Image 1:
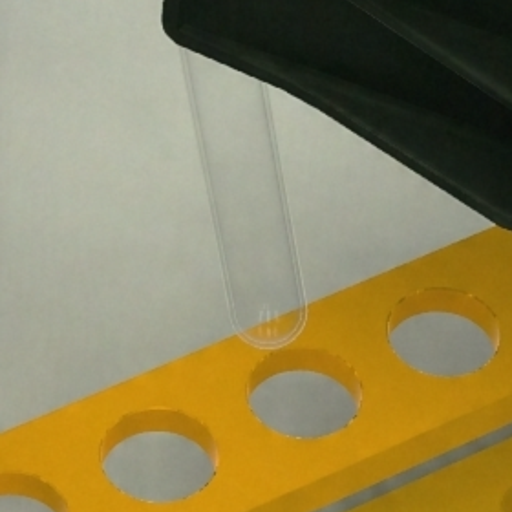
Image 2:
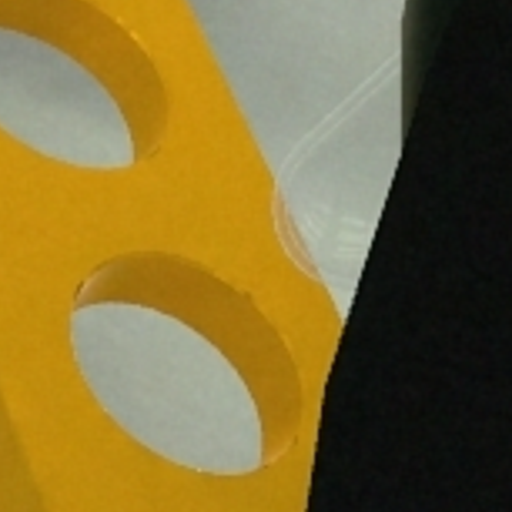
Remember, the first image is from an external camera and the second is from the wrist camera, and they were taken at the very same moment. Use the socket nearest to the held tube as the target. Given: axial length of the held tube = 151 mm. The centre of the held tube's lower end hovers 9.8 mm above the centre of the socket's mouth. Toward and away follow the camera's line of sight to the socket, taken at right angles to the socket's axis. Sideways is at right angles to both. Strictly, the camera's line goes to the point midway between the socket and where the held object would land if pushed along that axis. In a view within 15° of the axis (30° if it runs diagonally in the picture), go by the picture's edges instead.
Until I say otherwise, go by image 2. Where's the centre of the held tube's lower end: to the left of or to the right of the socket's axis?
right

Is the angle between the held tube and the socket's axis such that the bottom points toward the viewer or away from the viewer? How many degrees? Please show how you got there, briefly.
If it were straight, the held tube would be seen about 51° from end-on
It's seen about 67° from end-on
Its back end leans 67 - 51 = 16° away from the viewer, so its bottom points toward the viewer
So: toward, 16°

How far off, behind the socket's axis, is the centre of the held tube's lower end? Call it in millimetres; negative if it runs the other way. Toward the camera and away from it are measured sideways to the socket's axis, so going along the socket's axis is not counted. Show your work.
Image 2: bottom at [300, 259], socket at [192, 359]
Image 1: bottom at [273, 340], socket at [304, 391]
Let g be the gap along the axis, d the offset away from image 2's camera, and s the offset to the right in image 2
s ≈ 1.3 mm
In image 2 it looks 12.4 mm out along the axis: 0.74 g + 0.68 d = 12.4
In image 1 it looks -6.8 mm across the axis (right is positive): -0.94 d + 0.35 s = -6.8
Solving: g = 9.7 mm, d = 7.7 mm
So: 7.7

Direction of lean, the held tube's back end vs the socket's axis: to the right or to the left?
right
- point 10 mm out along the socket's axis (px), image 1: [307, 358]
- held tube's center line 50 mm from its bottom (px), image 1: [234, 128]
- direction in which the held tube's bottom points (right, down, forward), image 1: [0.11, 0.79, 0.60]
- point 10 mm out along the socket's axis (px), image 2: [251, 292]
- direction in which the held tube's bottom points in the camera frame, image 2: [-0.72, 0.63, 0.28]
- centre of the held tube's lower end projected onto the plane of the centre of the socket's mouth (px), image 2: [243, 324]
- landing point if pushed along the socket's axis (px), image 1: [271, 372]

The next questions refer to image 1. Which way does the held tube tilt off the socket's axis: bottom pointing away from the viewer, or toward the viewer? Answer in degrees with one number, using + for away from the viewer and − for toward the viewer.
-12

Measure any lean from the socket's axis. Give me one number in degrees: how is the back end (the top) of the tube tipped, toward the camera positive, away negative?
-12°
